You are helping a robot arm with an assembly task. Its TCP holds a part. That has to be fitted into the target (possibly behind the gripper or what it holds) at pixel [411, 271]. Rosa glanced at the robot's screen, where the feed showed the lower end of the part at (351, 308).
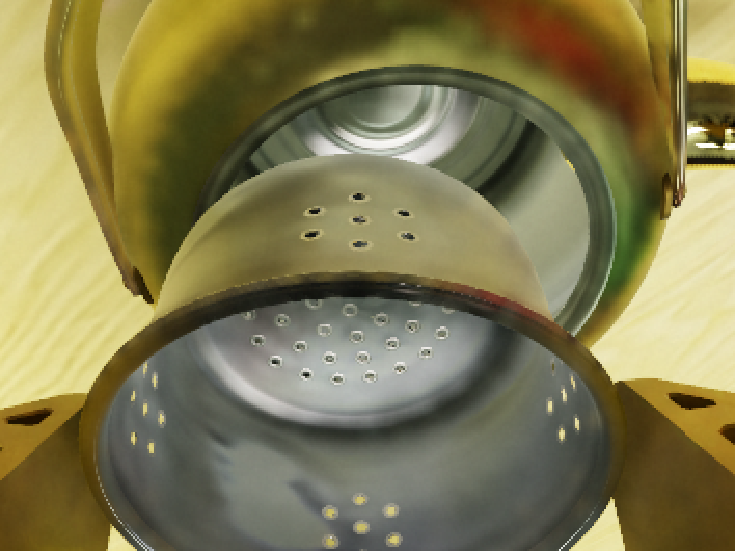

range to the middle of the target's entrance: 12.3 cm
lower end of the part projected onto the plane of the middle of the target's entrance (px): (351, 290)
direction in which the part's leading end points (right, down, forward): [-0.05, -0.48, 0.88]
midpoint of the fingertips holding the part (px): (356, 423)
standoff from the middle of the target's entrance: 5.0 mm
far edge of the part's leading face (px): (366, 421)

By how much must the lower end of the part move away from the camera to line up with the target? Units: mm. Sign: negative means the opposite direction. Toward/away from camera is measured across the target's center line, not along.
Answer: -3.4
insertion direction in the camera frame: [-0.05, -0.53, 0.84]

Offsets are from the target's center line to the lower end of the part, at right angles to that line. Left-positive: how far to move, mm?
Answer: -11.3 mm

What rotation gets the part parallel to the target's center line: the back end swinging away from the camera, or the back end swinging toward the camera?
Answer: away

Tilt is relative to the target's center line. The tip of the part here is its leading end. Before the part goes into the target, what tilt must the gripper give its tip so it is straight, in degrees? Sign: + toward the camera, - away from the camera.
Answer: +4°
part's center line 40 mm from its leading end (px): (356, 487)
